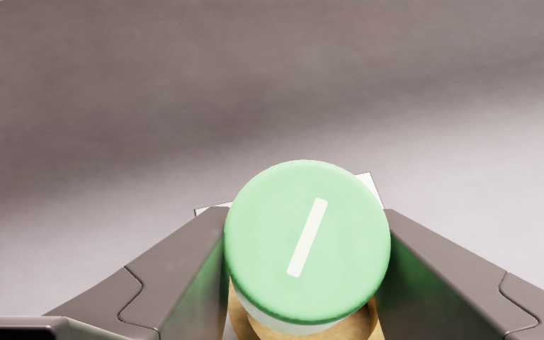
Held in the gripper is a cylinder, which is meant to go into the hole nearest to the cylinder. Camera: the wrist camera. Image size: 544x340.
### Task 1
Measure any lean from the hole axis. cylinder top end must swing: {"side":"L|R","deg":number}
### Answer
{"side":"L","deg":3}

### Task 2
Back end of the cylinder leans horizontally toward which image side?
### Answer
Right

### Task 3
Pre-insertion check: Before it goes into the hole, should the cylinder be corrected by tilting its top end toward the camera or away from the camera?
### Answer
Its top end should be tilted 12° away from the camera.

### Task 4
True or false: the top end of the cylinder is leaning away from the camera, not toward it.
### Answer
False
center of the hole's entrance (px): (312, 293)
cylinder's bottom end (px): (297, 266)
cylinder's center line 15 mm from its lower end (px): (302, 252)
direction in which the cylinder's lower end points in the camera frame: [-0.02, 0.34, 0.94]
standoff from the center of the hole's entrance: 15 mm
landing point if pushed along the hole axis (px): (294, 291)
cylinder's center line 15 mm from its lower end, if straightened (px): (300, 236)
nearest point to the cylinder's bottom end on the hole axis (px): (317, 267)
